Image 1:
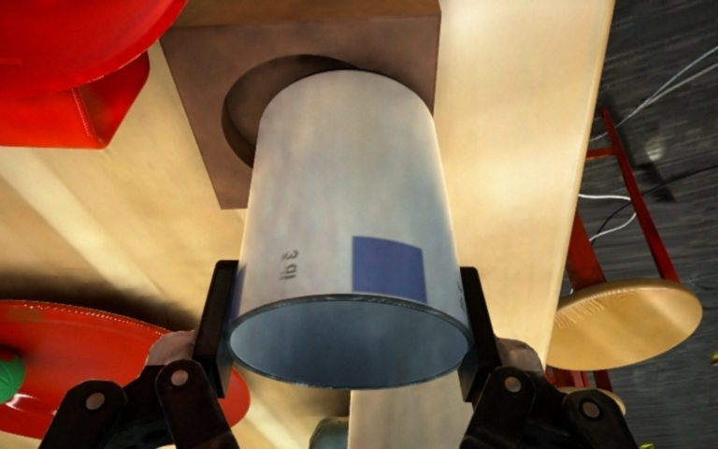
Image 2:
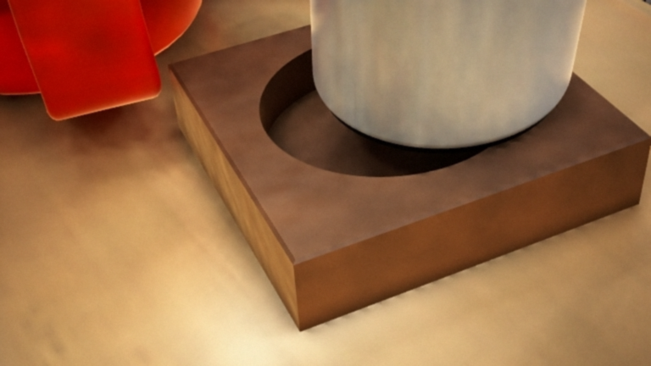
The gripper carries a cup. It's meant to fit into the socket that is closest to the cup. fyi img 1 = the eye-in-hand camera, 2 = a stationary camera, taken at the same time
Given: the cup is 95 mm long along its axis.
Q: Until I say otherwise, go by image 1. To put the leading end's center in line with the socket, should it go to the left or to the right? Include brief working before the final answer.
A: Leading end at (347, 132), socket at (309, 128)
Gap along the axis ≈ 2.7 mm
Pushed straight in, it lands at (347, 128)
Its miss has a component of 37.2 px to the right
Scale that way ≈ 2.45 px/mm
Offset = 37.2 / 2.45 = 15.2 mm
Answer: left
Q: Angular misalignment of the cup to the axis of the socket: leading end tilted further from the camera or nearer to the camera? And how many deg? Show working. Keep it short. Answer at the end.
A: Leading end at (347, 132)
50 mm back along its center line: (346, 232)
If it were straight, that would be at (347, 226)
The difference has a component of 6.7 px further from the camera
At about 1.89 px/mm, that's 6.7 / 1.89 = 3.5 mm
Its rear end leans asin(3.5 / 50) = 4° that way, so its leading end points nearer to the camera
Answer: 4° nearer
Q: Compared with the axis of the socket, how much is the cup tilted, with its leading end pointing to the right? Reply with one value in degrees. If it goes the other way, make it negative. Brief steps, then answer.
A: Leading end at (347, 132)
50 mm back along its center line: (346, 232)
If it were straight, that would be at (347, 226)
The difference has a component of 0.4 px to the left
At about 2.91 px/mm, that's 0.4 / 2.91 = 0.1 mm
Its rear end leans asin(0.1 / 50) = 0° that way
Answer: 0
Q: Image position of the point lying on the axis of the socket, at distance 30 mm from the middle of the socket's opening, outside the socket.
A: (306, 179)
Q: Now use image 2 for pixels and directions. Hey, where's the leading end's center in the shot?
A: (440, 75)
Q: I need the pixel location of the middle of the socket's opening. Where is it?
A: (389, 96)
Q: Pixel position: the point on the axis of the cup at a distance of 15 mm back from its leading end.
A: (443, 29)
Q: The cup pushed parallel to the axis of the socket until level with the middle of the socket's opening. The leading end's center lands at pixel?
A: (440, 83)
